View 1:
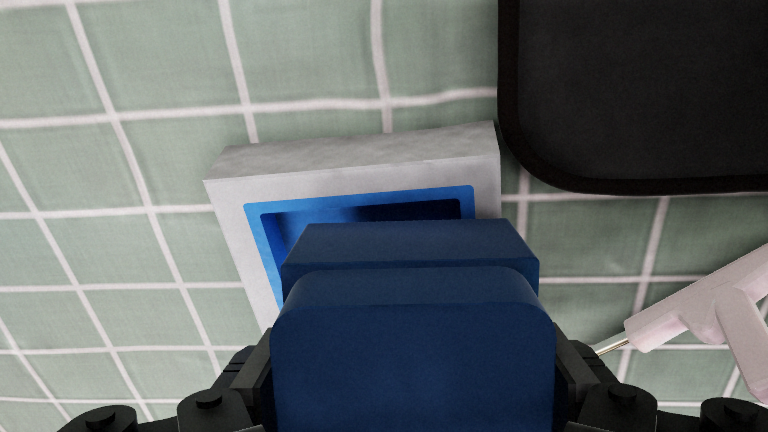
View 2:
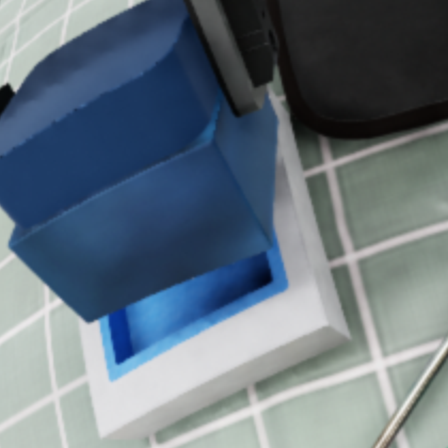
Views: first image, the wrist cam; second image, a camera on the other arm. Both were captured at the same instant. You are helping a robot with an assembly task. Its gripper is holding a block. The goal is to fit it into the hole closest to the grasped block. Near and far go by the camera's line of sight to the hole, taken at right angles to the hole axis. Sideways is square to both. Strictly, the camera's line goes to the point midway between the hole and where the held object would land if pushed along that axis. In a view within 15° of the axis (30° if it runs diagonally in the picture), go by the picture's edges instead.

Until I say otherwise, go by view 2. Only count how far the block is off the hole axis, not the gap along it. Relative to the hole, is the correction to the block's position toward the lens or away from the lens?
Away from the lens
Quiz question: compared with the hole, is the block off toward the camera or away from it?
Toward it
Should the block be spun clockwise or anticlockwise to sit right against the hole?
anticlockwise
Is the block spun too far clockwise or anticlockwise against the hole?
clockwise
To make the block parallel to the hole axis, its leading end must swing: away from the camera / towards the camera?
Away
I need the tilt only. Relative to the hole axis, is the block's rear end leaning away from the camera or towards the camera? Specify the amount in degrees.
Away, 13°
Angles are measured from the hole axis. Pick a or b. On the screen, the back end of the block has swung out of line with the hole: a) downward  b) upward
b
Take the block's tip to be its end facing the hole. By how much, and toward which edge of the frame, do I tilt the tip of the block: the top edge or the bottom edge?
16° toward the top edge
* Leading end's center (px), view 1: [409, 314]
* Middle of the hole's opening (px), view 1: [372, 282]
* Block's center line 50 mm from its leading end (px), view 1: [412, 405]
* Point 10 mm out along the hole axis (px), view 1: [369, 302]
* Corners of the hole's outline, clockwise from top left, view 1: [258, 213], [459, 198], [470, 341], [303, 348]
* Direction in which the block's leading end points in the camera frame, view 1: [0.03, -0.25, 0.97]
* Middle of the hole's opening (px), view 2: [172, 239]
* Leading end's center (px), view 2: [183, 211]
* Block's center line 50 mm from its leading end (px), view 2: [103, 87]
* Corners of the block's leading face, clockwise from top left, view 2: [120, 185], [279, 119], [273, 249], [86, 325]
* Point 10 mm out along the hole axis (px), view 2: [156, 229]
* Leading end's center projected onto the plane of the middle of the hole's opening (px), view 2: [205, 227]
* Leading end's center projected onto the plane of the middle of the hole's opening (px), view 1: [410, 284]
